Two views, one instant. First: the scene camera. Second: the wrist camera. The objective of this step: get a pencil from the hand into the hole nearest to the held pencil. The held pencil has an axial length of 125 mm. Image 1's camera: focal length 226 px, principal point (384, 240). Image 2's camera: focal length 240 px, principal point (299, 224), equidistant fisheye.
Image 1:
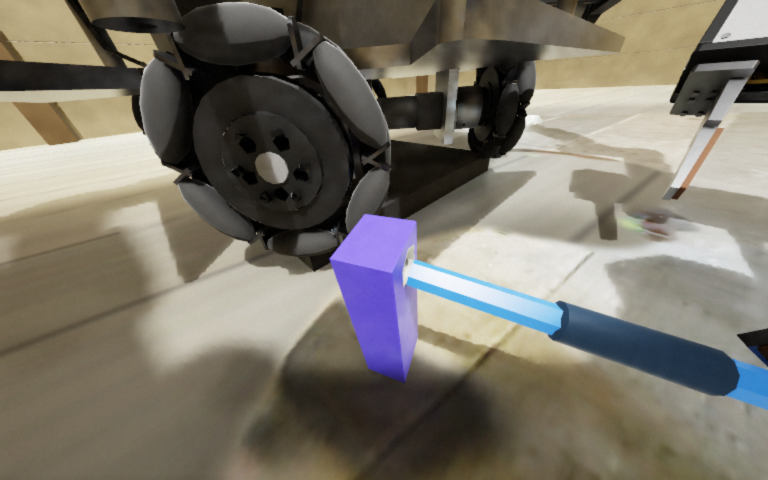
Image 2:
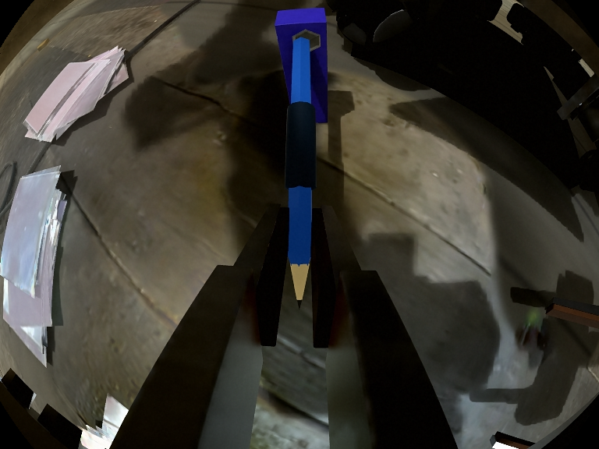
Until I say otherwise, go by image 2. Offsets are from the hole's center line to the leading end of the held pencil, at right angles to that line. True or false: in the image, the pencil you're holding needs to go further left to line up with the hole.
False

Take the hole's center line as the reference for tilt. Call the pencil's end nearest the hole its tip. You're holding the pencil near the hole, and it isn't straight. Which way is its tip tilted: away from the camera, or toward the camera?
toward

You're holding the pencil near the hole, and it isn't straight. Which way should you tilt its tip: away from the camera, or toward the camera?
away

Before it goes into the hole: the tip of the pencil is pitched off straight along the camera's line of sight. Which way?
Toward the lens
